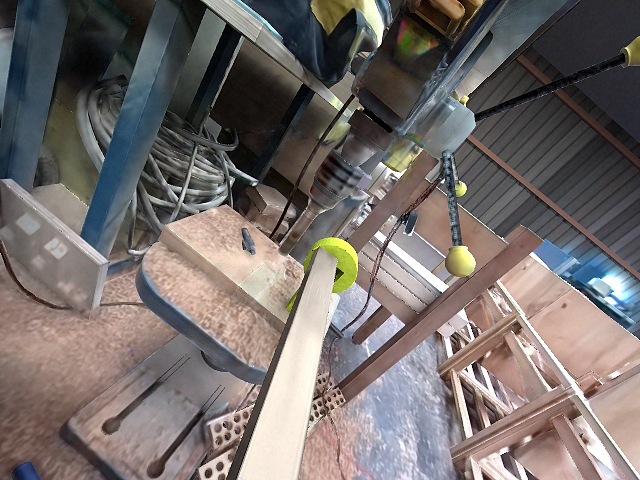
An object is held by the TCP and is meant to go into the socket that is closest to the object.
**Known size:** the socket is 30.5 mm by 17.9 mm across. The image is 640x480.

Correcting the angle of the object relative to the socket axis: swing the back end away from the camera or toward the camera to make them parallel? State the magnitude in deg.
0 deg
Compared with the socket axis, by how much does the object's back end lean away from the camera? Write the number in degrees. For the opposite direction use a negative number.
0
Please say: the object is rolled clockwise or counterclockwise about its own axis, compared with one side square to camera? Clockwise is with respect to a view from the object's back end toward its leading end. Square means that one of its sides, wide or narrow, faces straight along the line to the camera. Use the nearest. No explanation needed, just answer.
clockwise
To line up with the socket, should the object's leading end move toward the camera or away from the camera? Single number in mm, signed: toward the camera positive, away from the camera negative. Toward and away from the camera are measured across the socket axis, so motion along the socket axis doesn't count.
-15
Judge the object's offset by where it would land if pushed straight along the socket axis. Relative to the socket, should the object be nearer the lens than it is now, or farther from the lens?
Farther
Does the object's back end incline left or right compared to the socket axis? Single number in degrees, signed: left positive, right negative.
-1
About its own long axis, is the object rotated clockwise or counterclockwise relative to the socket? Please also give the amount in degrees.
counterclockwise, 3 deg
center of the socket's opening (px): (330,270)
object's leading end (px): (325,257)
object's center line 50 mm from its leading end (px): (319,277)
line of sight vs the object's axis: 26 deg
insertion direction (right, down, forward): [0.15, -0.36, 0.92]
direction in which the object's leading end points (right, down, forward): [0.14, -0.37, 0.92]
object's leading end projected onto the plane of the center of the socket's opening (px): (325,256)
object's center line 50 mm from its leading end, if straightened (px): (318,277)
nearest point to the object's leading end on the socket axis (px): (330,270)
